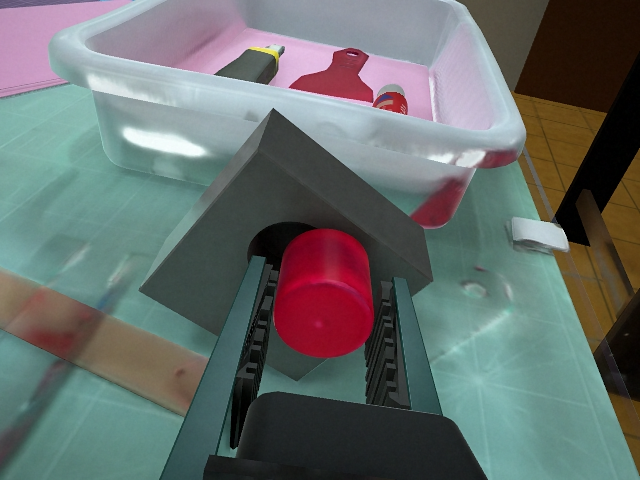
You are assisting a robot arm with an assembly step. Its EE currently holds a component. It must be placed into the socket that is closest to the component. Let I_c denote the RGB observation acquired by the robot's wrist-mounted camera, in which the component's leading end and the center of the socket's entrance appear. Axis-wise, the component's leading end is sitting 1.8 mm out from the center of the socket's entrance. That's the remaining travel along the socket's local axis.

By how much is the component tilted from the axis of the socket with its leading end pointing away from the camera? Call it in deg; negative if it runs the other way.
4
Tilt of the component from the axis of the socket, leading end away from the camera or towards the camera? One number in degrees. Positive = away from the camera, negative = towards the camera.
4
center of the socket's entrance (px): (292, 259)
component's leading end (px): (325, 264)
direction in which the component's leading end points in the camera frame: [0.05, -0.54, 0.84]
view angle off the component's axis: 35°
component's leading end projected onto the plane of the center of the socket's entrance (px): (325, 261)
